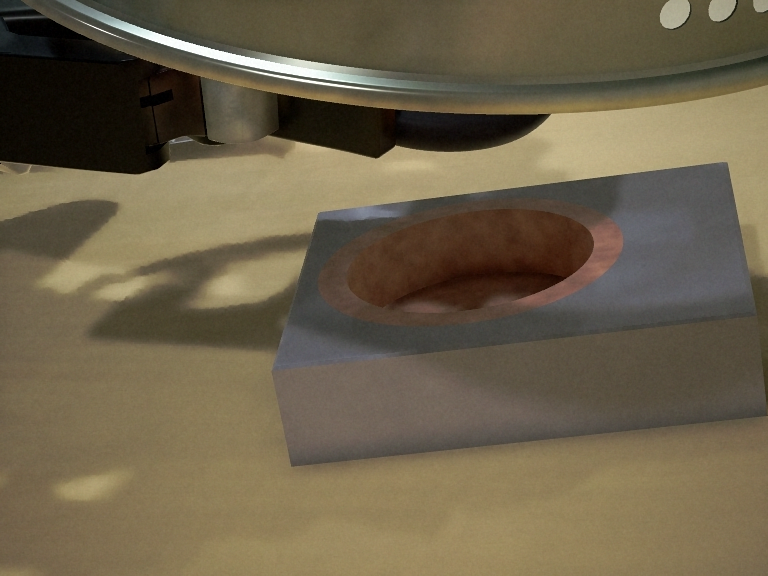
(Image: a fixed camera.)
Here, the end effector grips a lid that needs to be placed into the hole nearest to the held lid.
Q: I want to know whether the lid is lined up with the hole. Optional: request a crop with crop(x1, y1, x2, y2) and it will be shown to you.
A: crop(220, 0, 670, 450)
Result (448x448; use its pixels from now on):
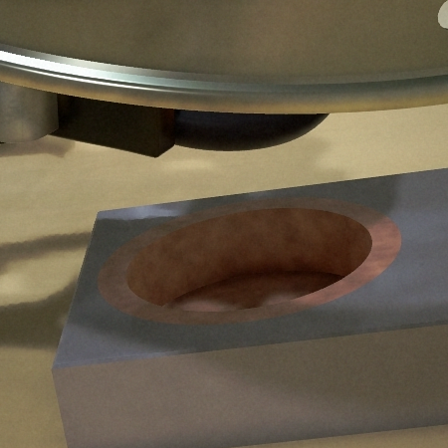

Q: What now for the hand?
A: Tilt the lid's back end 11 degrees to the left and 8 degrees away from the viewer, pivoting on its lower end. Shift the lid 0.0013 m to the right and 0.0021 m toward the viewer. Then guide it straight in.

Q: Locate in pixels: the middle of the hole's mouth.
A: [248, 257]

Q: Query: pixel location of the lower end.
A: [217, 107]

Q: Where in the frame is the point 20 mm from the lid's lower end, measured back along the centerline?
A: [222, 26]

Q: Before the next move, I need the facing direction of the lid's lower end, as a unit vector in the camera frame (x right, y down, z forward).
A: [-0.04, 0.85, 0.52]

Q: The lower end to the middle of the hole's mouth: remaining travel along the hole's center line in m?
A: 0.0366 m

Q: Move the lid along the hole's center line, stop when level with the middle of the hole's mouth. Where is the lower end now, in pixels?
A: [242, 254]

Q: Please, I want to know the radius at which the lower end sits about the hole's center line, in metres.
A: 0.0025 m
